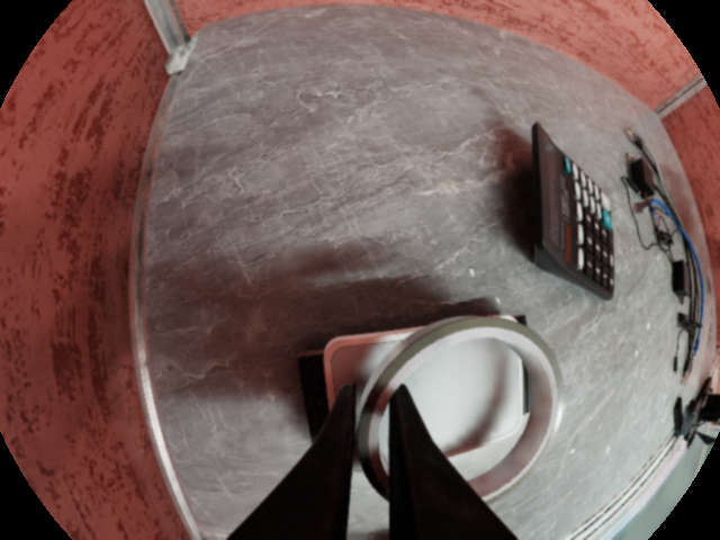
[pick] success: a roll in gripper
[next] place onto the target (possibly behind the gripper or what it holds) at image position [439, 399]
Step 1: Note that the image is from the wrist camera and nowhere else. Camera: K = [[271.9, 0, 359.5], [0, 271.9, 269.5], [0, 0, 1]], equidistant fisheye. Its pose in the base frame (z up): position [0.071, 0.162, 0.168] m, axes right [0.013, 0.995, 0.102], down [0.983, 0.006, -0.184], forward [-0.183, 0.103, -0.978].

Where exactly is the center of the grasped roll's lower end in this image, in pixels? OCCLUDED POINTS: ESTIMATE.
[461, 417]
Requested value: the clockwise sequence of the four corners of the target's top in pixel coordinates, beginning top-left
[320, 340], [519, 311], [523, 431], [339, 479]
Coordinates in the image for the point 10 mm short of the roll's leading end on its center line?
[469, 425]
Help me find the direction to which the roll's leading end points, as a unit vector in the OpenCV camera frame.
[0.00, 0.15, 0.99]
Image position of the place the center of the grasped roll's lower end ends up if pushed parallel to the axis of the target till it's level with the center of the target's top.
[450, 409]
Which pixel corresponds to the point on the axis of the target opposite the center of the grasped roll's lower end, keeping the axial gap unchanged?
[450, 406]
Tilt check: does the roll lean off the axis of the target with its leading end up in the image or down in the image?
Up
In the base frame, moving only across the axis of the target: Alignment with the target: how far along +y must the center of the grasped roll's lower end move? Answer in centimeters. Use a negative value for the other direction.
-0.58
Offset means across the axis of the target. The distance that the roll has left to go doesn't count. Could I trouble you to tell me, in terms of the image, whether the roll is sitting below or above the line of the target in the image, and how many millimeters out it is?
Below, 6.1 mm
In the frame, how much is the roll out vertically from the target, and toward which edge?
6.1 mm, toward the bottom edge
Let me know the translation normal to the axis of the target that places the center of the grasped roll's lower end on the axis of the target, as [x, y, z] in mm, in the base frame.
[-6.1, -5.8, 0.0]
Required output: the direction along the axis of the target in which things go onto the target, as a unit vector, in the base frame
[0.00, 0.00, -1.00]
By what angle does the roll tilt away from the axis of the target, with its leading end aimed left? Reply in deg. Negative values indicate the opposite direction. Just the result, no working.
-6
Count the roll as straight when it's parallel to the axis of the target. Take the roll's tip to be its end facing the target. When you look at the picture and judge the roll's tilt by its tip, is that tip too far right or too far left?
The tip is too far right.
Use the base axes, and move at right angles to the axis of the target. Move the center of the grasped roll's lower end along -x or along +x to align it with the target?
-x
